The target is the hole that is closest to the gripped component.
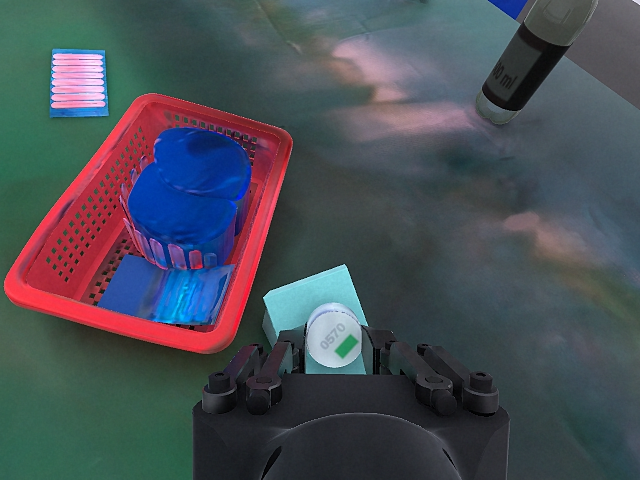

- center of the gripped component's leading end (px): [332, 329]
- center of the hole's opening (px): [328, 338]
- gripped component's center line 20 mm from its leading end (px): [334, 338]
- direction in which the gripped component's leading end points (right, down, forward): [0.00, -0.02, 1.00]

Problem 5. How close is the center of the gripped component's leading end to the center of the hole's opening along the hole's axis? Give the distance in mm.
Unclear when looking along the axis: about 0 to 22 mm. A look from the side would settle it.
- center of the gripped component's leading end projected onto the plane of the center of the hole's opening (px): [332, 324]
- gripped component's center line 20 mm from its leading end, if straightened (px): [333, 337]

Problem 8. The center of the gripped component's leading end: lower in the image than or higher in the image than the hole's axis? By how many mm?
higher, 8.5 mm

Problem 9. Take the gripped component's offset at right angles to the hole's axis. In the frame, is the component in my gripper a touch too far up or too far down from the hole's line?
up

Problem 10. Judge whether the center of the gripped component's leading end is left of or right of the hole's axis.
right

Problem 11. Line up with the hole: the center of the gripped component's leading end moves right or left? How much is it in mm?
left, 2.5 mm

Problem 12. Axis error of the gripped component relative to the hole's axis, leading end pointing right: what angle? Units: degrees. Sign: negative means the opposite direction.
-1
